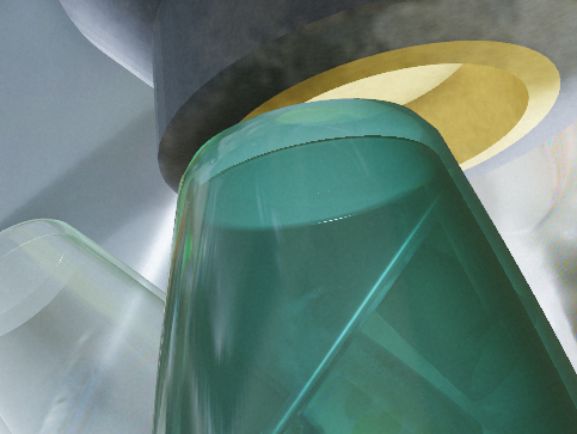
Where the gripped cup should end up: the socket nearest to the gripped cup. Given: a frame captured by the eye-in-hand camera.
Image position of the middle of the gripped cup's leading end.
(307, 159)
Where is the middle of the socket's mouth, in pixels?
(381, 148)
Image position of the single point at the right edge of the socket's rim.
(524, 114)
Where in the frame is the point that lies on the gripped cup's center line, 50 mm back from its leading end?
(356, 396)
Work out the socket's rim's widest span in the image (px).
294 px
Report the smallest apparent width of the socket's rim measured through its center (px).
114 px
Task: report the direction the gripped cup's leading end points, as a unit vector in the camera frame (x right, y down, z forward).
[-0.17, -0.90, 0.41]
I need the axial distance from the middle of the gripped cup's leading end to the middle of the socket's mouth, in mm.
1 mm
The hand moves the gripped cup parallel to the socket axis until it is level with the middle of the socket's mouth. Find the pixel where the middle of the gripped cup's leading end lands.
(306, 154)
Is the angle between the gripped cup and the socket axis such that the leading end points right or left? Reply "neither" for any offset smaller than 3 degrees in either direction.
neither
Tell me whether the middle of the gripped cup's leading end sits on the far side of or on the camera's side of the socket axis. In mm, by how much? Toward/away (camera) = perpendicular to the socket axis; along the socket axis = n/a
Camera's side, 8 mm
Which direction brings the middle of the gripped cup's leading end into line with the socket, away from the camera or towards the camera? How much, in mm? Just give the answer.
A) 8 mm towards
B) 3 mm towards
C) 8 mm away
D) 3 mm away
C
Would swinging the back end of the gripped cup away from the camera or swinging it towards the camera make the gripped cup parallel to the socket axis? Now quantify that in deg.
Towards, 1 degree
